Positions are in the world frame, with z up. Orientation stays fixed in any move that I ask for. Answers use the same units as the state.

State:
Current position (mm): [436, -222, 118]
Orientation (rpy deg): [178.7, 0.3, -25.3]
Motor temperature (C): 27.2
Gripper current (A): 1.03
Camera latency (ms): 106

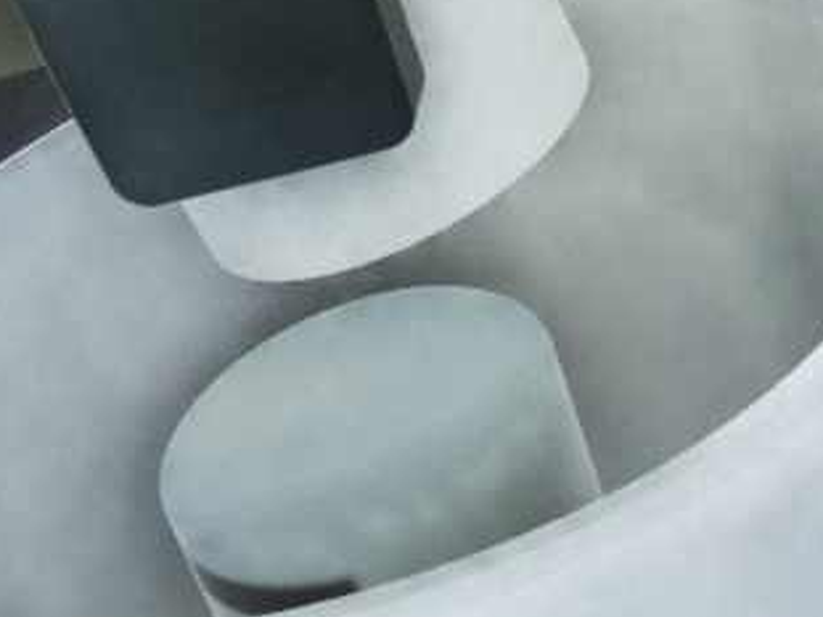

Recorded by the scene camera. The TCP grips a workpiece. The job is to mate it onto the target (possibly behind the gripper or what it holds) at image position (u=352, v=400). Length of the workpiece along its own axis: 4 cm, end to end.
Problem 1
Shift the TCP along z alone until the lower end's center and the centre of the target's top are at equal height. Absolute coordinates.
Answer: [436, -222, 99]
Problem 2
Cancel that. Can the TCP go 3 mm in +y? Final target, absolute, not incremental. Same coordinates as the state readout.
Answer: [436, -219, 118]
